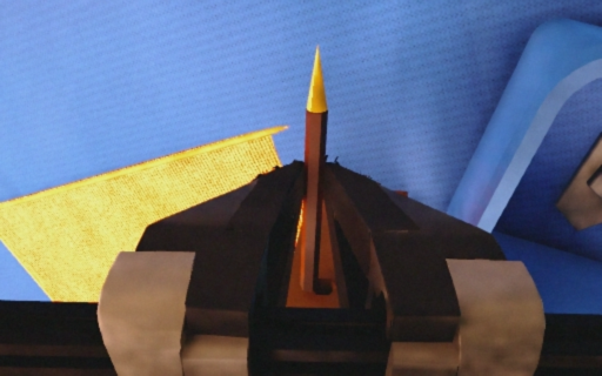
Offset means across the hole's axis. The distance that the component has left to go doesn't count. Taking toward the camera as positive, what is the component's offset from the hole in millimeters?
1.1 mm

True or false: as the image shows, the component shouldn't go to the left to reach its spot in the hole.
True

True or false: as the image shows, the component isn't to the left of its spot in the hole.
False

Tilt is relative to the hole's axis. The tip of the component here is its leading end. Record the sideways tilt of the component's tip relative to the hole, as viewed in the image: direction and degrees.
Left, 9°

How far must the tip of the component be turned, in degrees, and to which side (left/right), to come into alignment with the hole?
9 degrees, right
